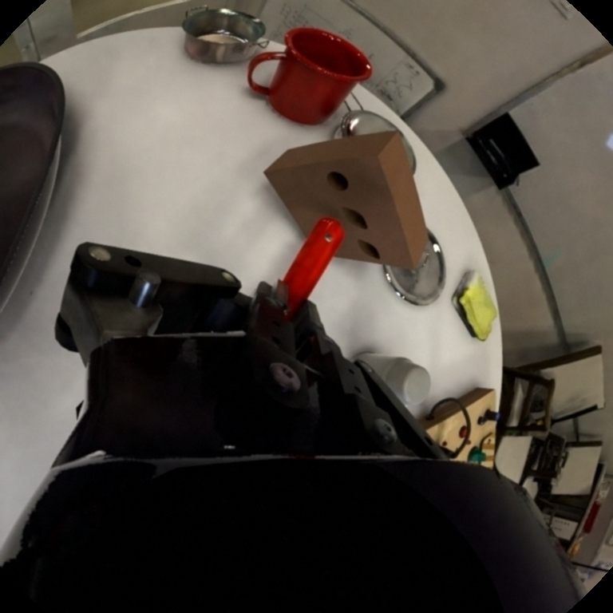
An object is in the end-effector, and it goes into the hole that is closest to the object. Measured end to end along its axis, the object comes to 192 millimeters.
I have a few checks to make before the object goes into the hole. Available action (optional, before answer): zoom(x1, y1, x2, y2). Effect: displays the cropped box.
zoom(260, 160, 410, 310)
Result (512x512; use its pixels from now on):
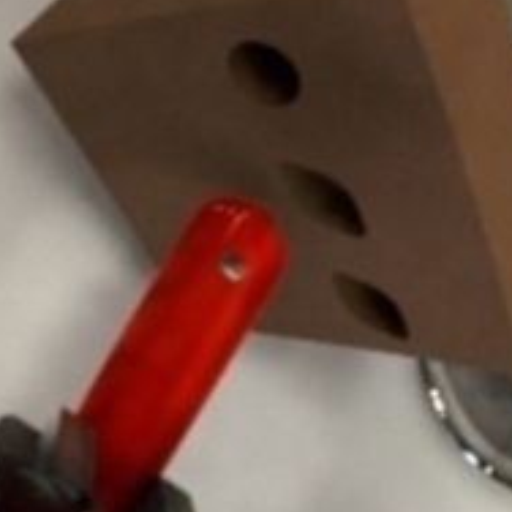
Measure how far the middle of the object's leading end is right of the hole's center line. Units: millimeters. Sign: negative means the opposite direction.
-8.6
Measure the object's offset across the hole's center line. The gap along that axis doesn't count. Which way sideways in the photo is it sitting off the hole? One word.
left
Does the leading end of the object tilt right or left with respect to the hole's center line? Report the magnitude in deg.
4 degrees left
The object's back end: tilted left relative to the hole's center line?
no
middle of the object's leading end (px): [258, 211]
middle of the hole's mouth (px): [323, 199]
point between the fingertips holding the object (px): [88, 495]
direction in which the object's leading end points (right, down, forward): [0.47, -0.83, 0.28]
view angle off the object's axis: 55 degrees
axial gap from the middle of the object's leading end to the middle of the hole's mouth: 9.7 mm
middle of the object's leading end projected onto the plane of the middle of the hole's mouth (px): [282, 178]
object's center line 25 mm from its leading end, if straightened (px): [189, 306]
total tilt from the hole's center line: 4 degrees
